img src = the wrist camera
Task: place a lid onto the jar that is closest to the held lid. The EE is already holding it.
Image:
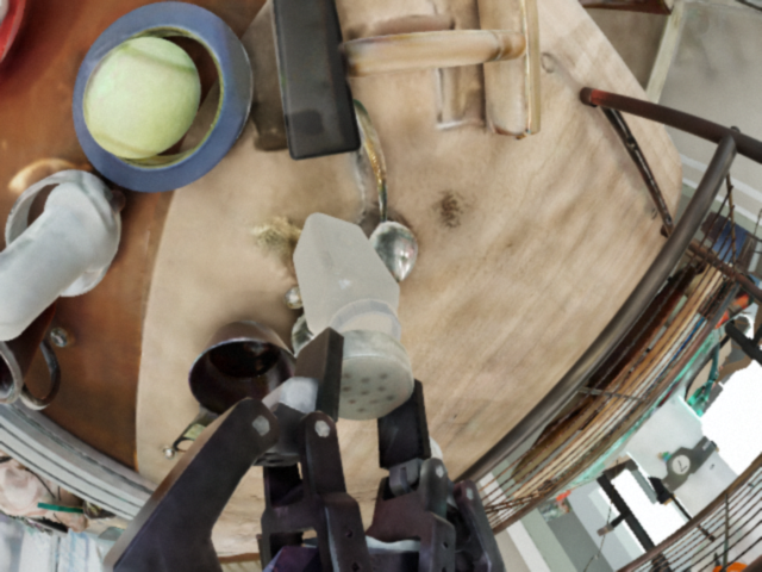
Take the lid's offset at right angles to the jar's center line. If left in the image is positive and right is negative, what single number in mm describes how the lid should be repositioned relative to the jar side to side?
-7.0 mm
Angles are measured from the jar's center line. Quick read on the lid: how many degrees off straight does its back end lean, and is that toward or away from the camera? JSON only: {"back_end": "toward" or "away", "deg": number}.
{"back_end": "toward", "deg": 4}
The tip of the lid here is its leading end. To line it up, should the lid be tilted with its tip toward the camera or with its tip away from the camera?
Tilt it 4° with its tip toward the camera.
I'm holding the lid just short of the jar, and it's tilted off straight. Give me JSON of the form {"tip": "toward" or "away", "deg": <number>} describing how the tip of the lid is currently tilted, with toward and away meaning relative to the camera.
{"tip": "away", "deg": 4}
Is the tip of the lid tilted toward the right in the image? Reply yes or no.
yes
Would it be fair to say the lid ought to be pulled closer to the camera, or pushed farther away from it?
pushed
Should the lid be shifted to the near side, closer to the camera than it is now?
No
